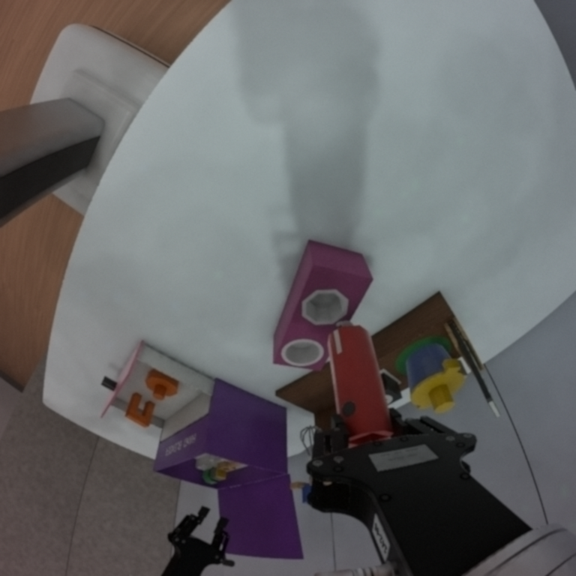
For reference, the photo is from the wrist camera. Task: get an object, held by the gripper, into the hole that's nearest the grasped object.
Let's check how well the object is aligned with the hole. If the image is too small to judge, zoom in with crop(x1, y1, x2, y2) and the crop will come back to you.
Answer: crop(230, 240, 450, 460)
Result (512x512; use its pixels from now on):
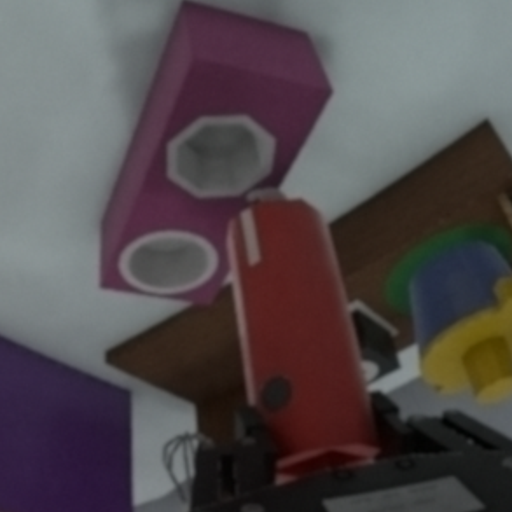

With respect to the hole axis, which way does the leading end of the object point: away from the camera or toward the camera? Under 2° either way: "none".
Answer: Toward

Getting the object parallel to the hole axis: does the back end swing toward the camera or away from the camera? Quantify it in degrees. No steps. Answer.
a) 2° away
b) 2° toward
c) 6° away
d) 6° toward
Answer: d

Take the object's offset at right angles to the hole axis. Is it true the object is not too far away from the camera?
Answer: No

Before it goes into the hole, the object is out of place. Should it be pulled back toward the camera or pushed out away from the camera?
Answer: Pulled back

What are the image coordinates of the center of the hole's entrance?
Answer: (221, 158)

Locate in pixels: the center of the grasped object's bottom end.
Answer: (268, 196)

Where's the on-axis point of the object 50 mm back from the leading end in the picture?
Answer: (292, 312)

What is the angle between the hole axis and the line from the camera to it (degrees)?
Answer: 42°

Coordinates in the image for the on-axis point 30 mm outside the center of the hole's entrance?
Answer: (230, 213)

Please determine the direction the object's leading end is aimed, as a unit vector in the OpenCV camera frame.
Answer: [-0.03, -0.68, 0.73]

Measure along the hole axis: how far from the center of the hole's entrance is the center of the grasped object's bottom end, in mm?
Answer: 21 mm

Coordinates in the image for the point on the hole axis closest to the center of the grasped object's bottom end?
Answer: (227, 196)

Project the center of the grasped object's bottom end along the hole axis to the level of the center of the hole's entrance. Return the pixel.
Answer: (259, 159)

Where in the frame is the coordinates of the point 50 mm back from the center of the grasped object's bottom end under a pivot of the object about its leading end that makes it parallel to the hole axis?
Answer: (292, 304)

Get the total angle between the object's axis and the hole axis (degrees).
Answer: 6°
